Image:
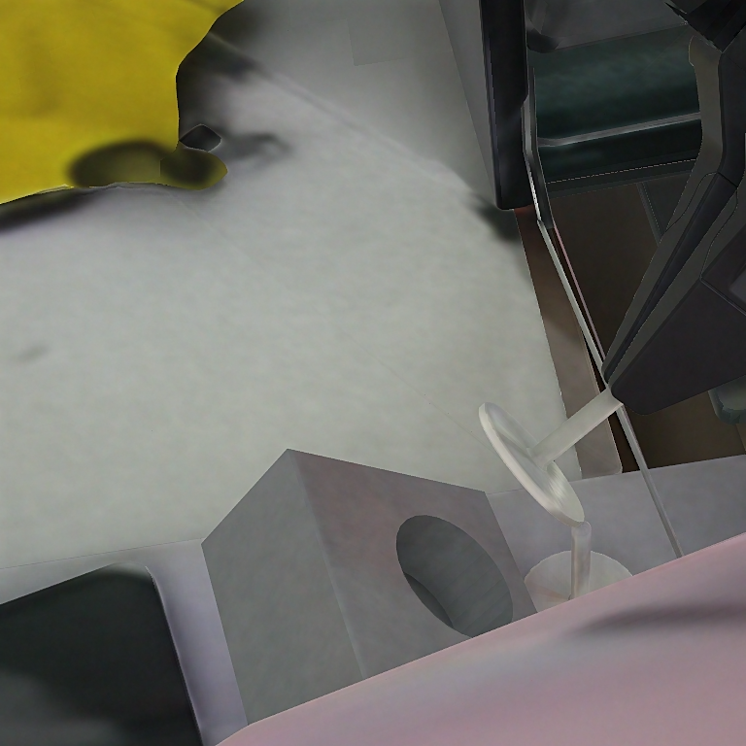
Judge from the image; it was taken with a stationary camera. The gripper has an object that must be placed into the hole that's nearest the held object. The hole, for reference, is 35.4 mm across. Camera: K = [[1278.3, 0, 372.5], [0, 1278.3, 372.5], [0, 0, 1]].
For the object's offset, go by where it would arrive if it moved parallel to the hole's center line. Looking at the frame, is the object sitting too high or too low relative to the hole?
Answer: Too high
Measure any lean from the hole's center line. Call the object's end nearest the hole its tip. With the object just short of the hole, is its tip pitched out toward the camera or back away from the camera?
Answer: Out toward the camera
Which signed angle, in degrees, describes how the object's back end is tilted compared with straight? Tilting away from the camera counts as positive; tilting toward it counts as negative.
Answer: +16°
